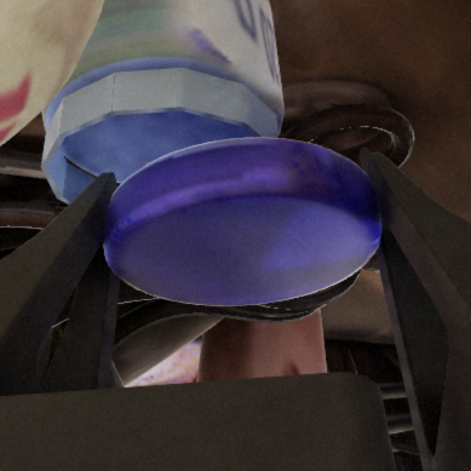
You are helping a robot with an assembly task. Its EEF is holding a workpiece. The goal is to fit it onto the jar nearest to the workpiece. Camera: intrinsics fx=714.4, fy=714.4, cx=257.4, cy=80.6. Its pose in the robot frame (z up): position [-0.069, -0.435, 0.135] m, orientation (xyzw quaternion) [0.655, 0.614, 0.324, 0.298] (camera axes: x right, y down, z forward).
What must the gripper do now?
Move the workpiece 17.8 mm to the left and 2.7 mm toward the viewer. Then slide it straight on.
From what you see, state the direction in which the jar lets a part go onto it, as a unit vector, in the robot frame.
[0.00, 0.00, -1.00]
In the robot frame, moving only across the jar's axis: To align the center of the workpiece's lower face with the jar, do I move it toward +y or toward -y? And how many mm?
17.5 mm -y
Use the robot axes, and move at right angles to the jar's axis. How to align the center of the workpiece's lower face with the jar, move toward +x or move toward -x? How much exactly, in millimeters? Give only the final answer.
4.2 mm -x
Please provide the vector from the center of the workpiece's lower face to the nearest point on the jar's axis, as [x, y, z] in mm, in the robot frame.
[-4.2, -17.5, 0.0]
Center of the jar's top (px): (164, 175)
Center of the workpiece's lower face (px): (244, 203)
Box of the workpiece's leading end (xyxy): [113, 132, 372, 258]
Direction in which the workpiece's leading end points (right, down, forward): [-0.06, -0.78, 0.62]
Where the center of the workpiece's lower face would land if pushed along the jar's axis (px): (242, 180)
